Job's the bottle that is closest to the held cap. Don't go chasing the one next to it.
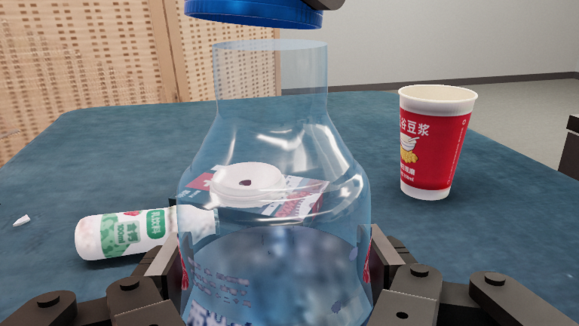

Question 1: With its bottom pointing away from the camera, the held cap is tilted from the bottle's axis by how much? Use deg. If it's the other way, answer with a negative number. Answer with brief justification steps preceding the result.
If it were straight, the held cap would be seen about 87° from end-on
It's seen about 94° from end-on
Its back end leans 94 - 87 = 7° further from the camera, so its bottom points nearer to the camera
Final answer: -7
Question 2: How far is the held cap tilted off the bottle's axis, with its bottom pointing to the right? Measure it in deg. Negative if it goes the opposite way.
-6
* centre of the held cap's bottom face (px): [254, 22]
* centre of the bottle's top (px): [270, 43]
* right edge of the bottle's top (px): [327, 42]
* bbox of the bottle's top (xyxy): [212, 37, 327, 50]
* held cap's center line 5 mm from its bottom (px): [255, 4]
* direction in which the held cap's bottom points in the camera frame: [-0.09, 0.96, 0.26]
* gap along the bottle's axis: 5.6 mm
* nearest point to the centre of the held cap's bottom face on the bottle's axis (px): [269, 23]
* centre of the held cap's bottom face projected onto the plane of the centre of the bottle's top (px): [254, 41]
